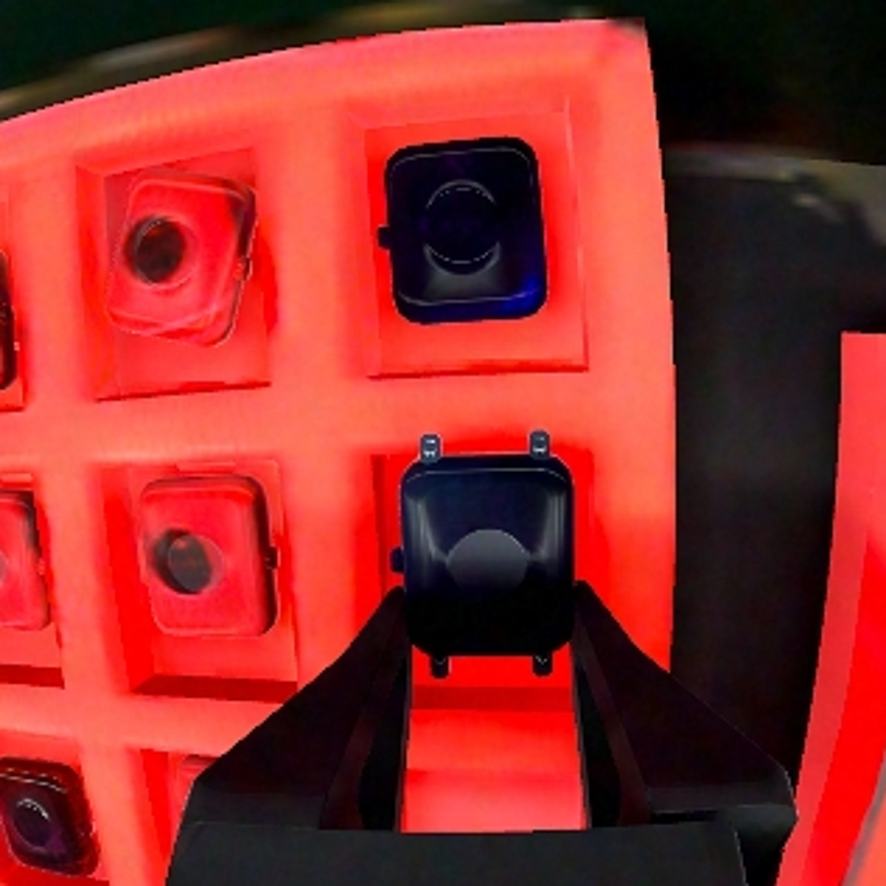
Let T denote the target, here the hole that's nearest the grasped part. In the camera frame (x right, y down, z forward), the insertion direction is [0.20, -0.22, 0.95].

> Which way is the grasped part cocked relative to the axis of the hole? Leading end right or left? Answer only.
Left

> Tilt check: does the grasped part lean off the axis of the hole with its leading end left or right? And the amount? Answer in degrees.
Left, 6 degrees

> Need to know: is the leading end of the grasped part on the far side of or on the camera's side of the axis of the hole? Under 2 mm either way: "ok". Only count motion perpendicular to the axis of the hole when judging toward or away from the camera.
Camera's side

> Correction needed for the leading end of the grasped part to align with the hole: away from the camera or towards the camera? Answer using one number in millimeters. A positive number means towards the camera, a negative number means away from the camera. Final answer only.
-11.1

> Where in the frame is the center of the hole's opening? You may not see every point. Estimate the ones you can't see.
(485, 587)

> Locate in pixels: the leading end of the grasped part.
(488, 552)

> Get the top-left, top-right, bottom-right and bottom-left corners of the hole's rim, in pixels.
(369, 453), (594, 448), (593, 712), (386, 708)

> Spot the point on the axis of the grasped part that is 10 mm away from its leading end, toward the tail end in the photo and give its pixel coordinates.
(488, 565)

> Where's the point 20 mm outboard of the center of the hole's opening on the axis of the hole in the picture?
(474, 616)

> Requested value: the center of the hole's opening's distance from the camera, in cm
18.2 cm

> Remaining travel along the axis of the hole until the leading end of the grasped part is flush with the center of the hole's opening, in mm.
11.7 mm

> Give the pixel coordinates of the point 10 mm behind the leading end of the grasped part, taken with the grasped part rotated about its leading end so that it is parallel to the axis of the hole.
(483, 565)

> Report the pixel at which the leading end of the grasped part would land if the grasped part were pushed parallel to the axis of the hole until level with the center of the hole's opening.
(494, 538)
